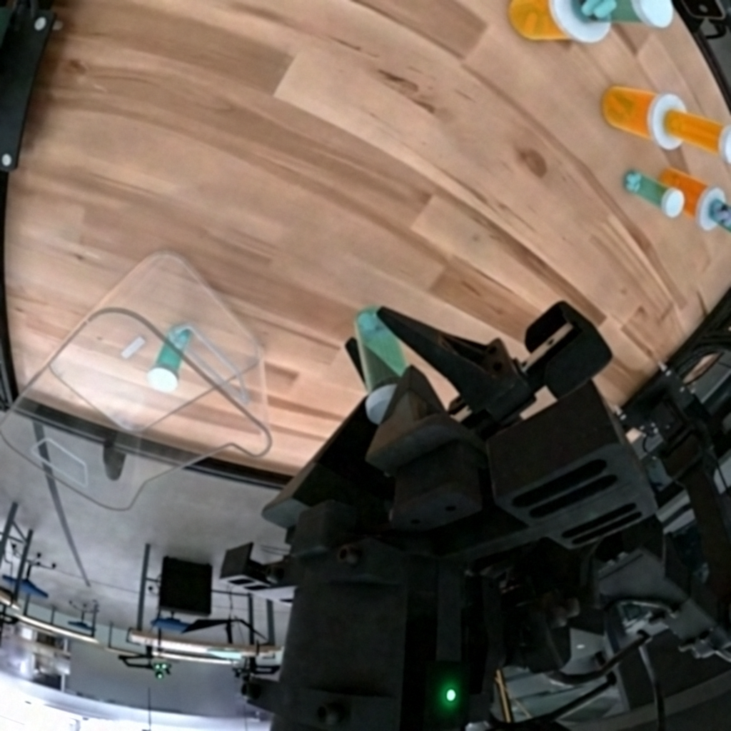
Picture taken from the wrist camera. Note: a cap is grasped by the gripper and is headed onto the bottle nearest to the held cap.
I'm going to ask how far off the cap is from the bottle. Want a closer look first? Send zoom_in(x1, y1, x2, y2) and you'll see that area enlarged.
zoom_in(360, 350, 460, 450)
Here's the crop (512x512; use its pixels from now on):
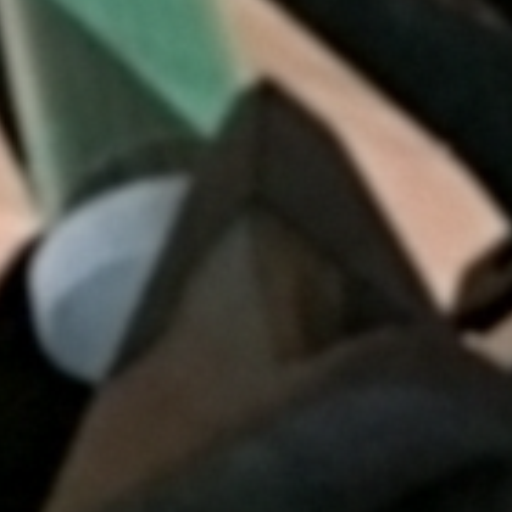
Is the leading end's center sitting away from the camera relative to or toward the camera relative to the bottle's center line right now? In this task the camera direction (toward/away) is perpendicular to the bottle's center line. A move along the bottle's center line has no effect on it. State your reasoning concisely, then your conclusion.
Leading end at (172, 258), bottle at (168, 220)
Gap along the axis ≈ 2.5 mm
Pushed straight on, it lands at (167, 239)
Its miss has a component of 18.0 px away from the camera
Scale that way ≈ 7.14 px/mm
Offset = 18.0 / 7.14 = 2.5 mm
=> Away
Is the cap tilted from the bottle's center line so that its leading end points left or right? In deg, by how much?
4° right
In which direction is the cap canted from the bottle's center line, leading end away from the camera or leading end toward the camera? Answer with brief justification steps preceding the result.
Leading end at (172, 258)
10 mm back along its center line: (189, 350)
If it were straight, that would be at (194, 340)
The difference has a component of 9.5 px away from the camera
At about 6.89 px/mm, that's 9.5 / 6.89 = 1.4 mm
Its tail end leans asin(1.4 / 10) = 8° that way, so its leading end points toward the camera
=> Toward
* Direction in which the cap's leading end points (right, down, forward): [-0.11, -0.77, 0.63]
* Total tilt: 9°
